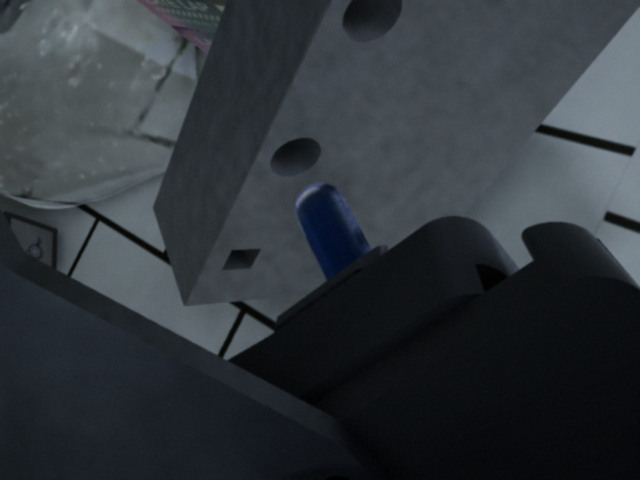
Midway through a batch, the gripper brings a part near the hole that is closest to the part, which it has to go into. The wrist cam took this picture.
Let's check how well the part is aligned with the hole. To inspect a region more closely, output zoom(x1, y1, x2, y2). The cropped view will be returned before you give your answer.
zoom(210, 110, 410, 310)
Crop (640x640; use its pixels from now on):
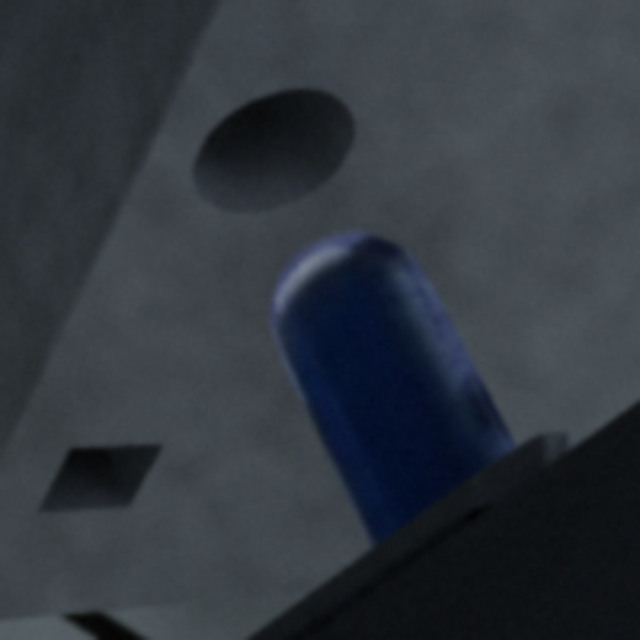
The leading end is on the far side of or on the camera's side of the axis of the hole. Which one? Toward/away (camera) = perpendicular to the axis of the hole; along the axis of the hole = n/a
Camera's side
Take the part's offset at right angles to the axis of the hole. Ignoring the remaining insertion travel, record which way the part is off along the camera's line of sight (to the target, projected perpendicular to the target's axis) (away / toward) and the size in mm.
Toward, 2.1 mm
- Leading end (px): (329, 264)
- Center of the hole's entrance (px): (274, 152)
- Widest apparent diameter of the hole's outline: 173 px
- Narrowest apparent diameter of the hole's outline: 108 px
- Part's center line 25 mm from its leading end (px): (437, 483)
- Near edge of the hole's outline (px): (249, 102)
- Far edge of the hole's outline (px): (298, 200)
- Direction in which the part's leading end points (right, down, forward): [-0.36, -0.76, 0.53]
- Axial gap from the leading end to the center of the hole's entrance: 15.7 mm
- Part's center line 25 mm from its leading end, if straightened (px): (438, 486)
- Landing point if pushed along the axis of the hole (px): (267, 140)
